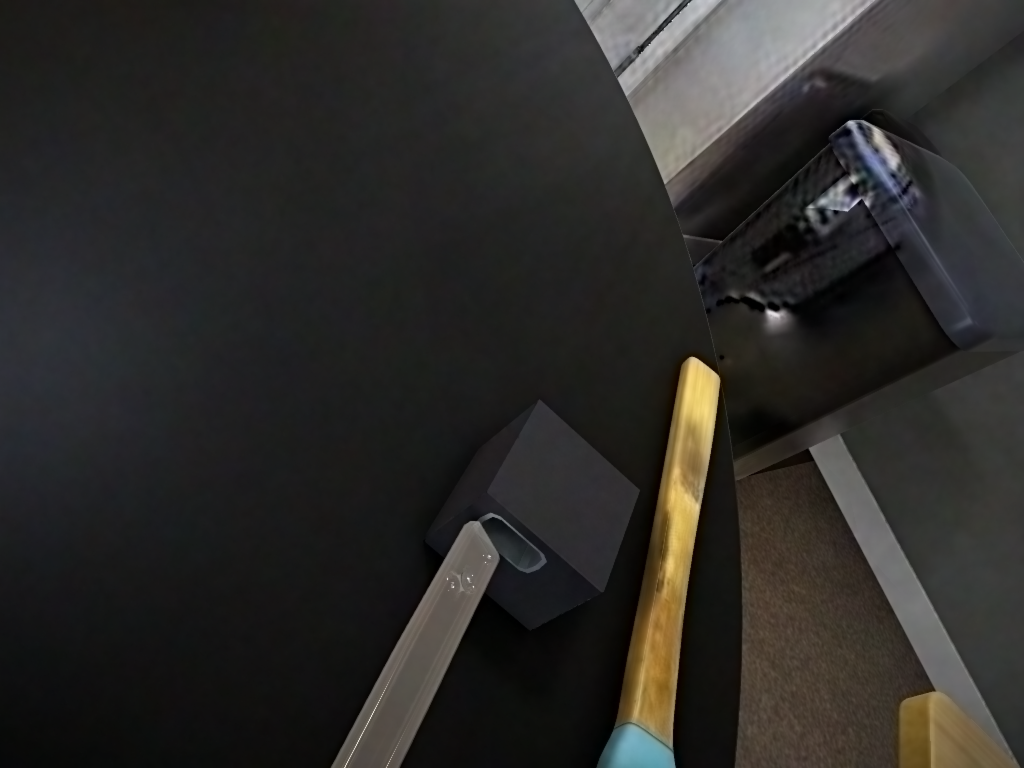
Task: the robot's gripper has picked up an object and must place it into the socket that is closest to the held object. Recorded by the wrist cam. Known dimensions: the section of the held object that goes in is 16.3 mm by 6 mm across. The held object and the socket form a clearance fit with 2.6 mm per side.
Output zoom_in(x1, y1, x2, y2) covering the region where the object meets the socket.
zoom_in(350, 430, 610, 690)
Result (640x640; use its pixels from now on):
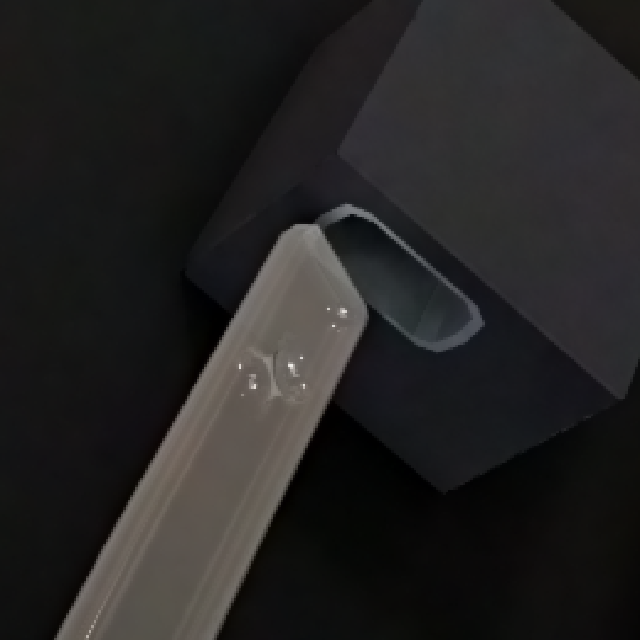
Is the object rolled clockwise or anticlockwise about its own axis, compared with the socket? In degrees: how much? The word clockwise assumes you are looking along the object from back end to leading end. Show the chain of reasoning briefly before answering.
Across its leading end, its midline runs from [300, 217] to [358, 317]
Matched to the socket, that would run from [283, 225] to [375, 309]
So it's rolled about 21° clockwise
So: Clockwise, 21°
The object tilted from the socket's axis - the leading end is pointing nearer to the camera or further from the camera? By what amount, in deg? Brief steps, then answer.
If it were straight, the object would be seen about 51° from end-on
It's seen about 44° from end-on
Its back end leans 51 - 44 = 7° nearer to the camera, so its leading end points further from the camera
So: Further, 7°
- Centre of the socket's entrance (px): [392, 279]
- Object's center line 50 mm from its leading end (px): [169, 567]
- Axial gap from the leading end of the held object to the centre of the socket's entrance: 3.1 mm
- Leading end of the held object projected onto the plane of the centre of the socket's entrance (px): [339, 250]
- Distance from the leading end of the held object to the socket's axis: 7.6 mm
